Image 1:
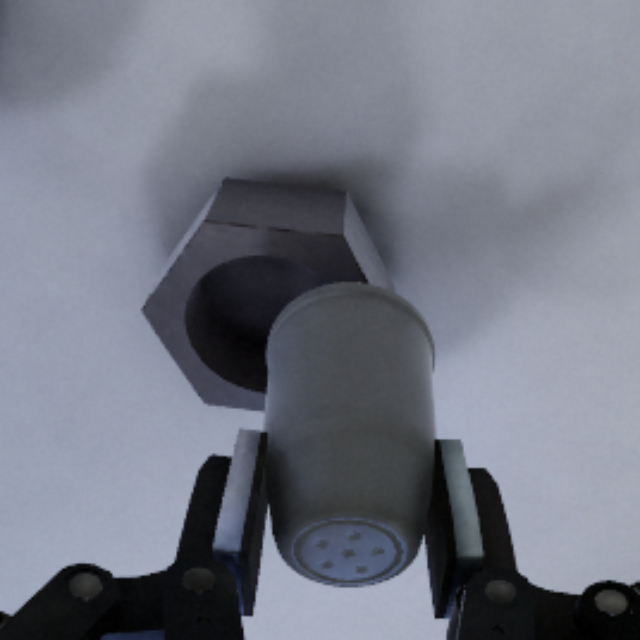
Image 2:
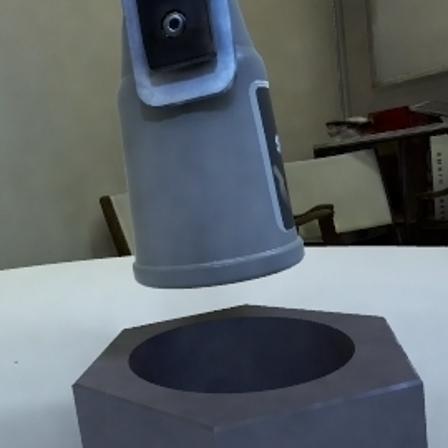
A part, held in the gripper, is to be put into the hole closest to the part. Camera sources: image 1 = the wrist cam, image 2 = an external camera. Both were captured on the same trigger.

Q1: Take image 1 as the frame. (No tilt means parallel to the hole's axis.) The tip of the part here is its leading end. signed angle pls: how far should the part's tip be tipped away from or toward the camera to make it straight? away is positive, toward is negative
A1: -2°

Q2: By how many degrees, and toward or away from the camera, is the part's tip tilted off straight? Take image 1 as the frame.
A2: 2 degrees, away from the camera.

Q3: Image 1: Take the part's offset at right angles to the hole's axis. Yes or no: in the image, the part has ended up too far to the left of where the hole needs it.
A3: No

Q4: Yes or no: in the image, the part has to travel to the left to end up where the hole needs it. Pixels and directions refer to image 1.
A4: Yes

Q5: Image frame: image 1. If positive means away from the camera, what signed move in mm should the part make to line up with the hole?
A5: +6.1 mm

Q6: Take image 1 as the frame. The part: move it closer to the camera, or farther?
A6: Farther

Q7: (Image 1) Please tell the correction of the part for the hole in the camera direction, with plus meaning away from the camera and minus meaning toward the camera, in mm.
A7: +6.1 mm
